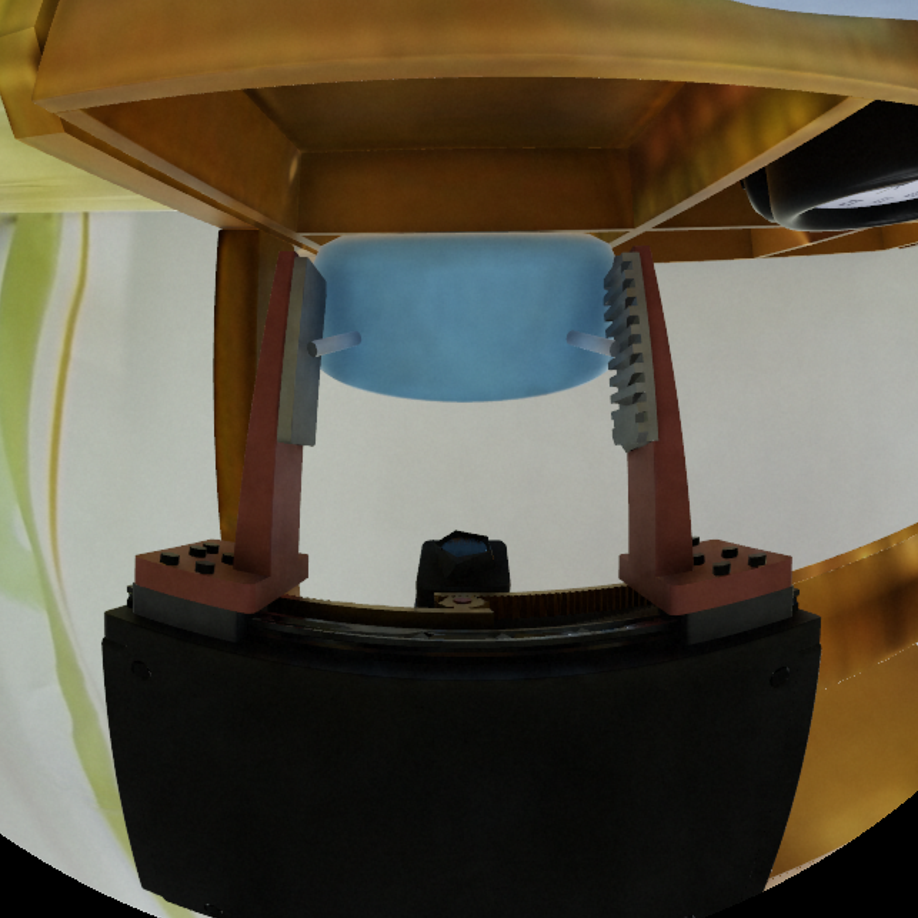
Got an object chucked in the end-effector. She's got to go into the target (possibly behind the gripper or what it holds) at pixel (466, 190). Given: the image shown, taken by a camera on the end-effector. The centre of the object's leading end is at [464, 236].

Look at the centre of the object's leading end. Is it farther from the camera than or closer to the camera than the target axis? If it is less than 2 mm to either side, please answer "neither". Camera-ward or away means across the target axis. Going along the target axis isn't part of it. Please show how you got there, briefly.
Leading end at [464, 236], target at [466, 190]
Gap along the axis ≈ 6.3 mm
Pushed straight in, it lands at [464, 215]
Its miss has a component of 24.5 px farther from the camera
Scale that way ≈ 0.82 px/mm
Offset = 24.5 / 0.82 = 29.9 mm
Answer: Farther
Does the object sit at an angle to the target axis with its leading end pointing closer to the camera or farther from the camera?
Closer
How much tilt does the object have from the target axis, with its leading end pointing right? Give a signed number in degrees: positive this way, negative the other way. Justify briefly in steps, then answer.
Leading end at [464, 236]
30 mm back along its center line: [465, 337]
If it were straight, that would be at [465, 339]
The difference has a component of 0.4 px left
At about 3.43 px/mm, that's 0.4 / 3.43 = 0.1 mm
Its rear end leans asin(0.1 / 30) = 0° that way
Answer: 0
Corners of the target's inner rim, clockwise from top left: [76, 106], [853, 99], [631, 229], [291, 232]
